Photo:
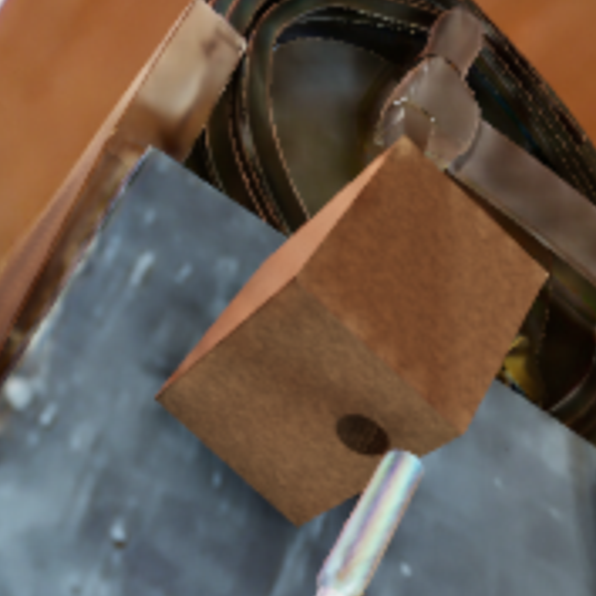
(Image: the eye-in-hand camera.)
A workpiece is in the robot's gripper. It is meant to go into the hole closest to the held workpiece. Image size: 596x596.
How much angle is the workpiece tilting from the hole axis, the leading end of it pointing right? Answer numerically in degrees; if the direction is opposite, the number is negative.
0.0
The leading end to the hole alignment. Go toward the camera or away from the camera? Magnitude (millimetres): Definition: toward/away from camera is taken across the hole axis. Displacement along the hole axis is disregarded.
8.5 mm away
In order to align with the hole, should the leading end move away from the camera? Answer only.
Yes
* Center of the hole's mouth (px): (362, 435)
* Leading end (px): (404, 463)
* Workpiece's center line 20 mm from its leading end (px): (363, 537)
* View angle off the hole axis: 52.1°
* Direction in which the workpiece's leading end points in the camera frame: [0.44, -0.58, 0.68]
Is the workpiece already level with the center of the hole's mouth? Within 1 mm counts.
No
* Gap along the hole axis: 7.1 mm
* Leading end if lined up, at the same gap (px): (347, 459)
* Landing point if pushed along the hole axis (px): (417, 439)
